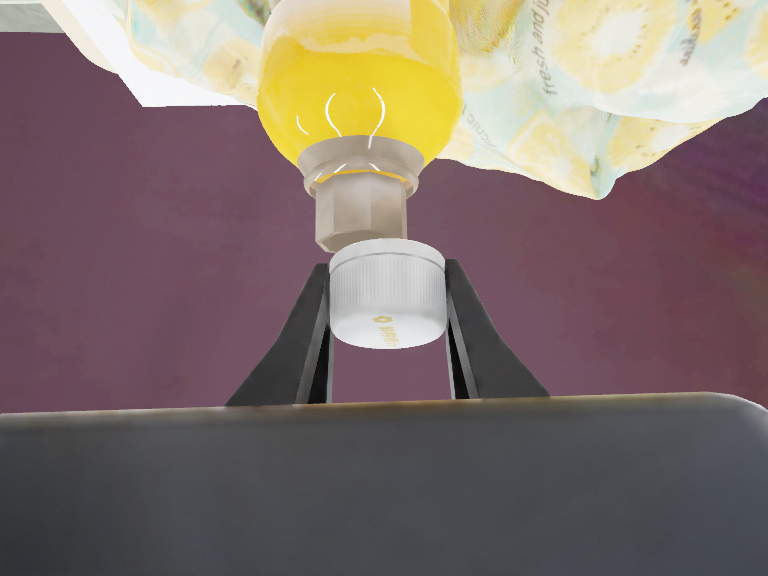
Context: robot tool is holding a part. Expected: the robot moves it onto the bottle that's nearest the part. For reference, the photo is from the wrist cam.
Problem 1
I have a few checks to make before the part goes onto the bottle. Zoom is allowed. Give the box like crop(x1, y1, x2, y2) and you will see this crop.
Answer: crop(240, 140, 500, 400)
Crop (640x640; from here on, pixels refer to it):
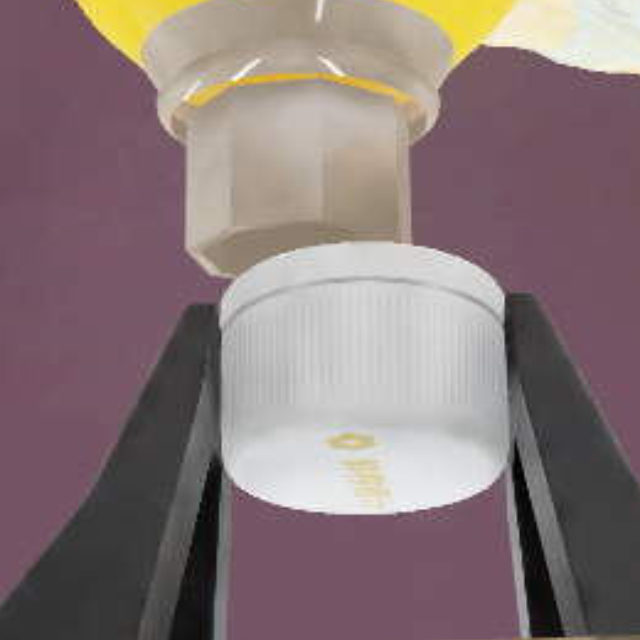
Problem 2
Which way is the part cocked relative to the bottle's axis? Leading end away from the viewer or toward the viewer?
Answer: Away
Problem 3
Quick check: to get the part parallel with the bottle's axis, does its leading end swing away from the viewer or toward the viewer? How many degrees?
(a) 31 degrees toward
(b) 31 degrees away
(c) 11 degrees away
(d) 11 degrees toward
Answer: d
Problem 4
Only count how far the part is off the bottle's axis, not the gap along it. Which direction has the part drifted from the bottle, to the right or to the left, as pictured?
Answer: It has drifted to the right.
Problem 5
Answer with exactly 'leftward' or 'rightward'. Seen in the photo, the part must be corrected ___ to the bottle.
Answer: leftward
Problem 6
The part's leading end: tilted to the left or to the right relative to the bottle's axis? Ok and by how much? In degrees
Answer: Right, 1 degree
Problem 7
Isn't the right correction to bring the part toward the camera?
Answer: No
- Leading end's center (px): (363, 308)
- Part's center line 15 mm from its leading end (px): (365, 436)
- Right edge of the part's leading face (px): (505, 307)
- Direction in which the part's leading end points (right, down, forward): [-0.01, -0.92, 0.40]
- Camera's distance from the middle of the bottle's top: 16.8 cm
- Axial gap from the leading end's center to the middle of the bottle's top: 7.3 mm
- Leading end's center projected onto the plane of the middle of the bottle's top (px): (361, 245)
